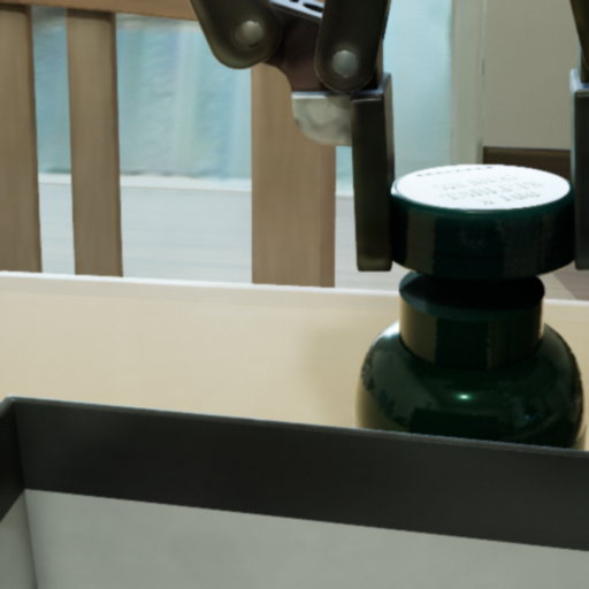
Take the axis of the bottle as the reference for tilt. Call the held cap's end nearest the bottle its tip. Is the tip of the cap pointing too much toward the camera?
Yes
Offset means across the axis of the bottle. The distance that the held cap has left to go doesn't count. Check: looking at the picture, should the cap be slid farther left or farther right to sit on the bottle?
Farther left
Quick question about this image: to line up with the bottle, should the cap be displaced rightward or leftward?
It should be displaced leftward.
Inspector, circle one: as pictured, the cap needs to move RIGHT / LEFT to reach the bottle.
Left
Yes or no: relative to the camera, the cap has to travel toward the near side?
Yes
